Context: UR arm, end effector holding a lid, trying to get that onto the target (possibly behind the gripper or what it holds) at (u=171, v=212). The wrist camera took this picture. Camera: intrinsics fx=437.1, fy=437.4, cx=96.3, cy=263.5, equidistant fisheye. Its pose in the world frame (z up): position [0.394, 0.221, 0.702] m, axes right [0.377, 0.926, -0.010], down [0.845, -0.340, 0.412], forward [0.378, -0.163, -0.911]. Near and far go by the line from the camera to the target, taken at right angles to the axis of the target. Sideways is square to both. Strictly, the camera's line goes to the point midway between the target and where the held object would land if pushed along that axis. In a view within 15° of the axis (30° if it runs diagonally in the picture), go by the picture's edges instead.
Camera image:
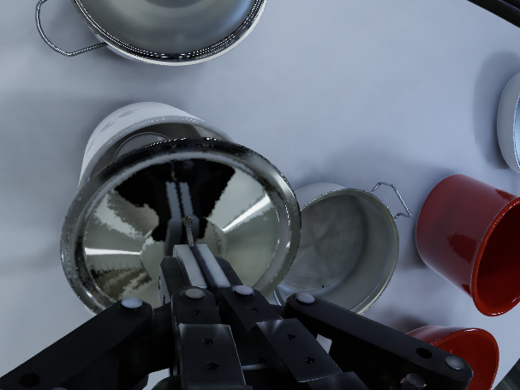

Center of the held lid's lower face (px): x=183, y=248
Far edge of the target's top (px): x=207, y=288
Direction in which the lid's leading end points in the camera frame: [0.00, -0.64, 0.77]
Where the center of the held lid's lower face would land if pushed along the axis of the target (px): x=178, y=237

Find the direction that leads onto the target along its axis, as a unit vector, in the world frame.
[0.00, 0.00, -1.00]

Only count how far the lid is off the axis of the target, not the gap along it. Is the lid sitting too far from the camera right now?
Yes

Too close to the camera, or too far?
Too far.

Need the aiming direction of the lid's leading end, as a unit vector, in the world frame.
[-0.25, 0.09, -0.96]

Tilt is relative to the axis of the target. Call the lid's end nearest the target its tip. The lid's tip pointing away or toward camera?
toward

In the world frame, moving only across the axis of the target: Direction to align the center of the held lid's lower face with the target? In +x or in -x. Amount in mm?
-x, 12 mm

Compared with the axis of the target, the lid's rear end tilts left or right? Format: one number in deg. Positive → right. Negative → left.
-7

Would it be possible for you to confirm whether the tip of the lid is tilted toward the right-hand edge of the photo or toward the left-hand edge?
It is tilted toward the right-hand edge.
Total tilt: 15 deg
